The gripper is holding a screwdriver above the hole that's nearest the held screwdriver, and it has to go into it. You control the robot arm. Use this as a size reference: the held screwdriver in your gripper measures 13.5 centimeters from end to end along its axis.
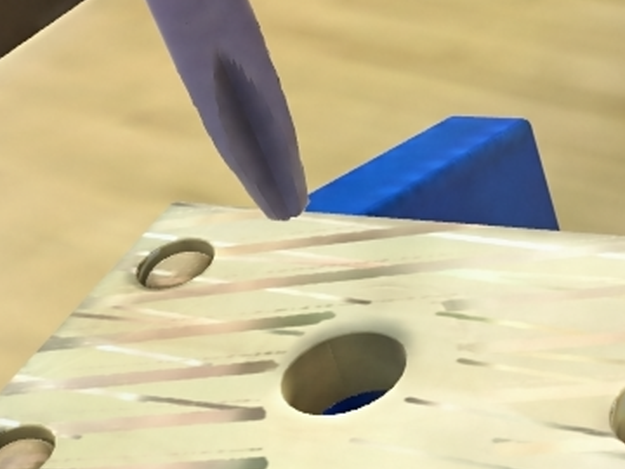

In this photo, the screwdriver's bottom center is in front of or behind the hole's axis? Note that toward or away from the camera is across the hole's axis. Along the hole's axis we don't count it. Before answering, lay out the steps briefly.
Bottom at [289, 210], hole at [343, 371]
Gap along the axis ≈ 23.8 mm
Pushed straight in, it lands at [350, 382]
Its miss has a component of 12.4 px toward the viewer
Scale that way ≈ 5.17 px/mm
Offset = 12.4 / 5.17 = 2.4 mm
Answer: In front
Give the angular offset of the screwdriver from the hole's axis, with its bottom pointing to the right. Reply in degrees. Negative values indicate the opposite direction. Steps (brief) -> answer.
Bottom at [289, 210]
20 mm back along its center line: [221, 55]
If it were straight, that would be at [232, 49]
The difference has a component of 11.6 px to the left
At about 9.95 px/mm, that's 11.6 / 9.95 = 1.2 mm
Its rear end leans asin(1.2 / 20) = 3° that way, so its bottom points to the right
Answer: 3
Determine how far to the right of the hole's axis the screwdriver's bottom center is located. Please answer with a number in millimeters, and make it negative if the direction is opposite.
0.4
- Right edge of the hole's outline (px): [404, 349]
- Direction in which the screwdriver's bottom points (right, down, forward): [0.36, 0.75, 0.55]
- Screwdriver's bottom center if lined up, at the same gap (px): [282, 201]
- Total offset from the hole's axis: 2.4 mm
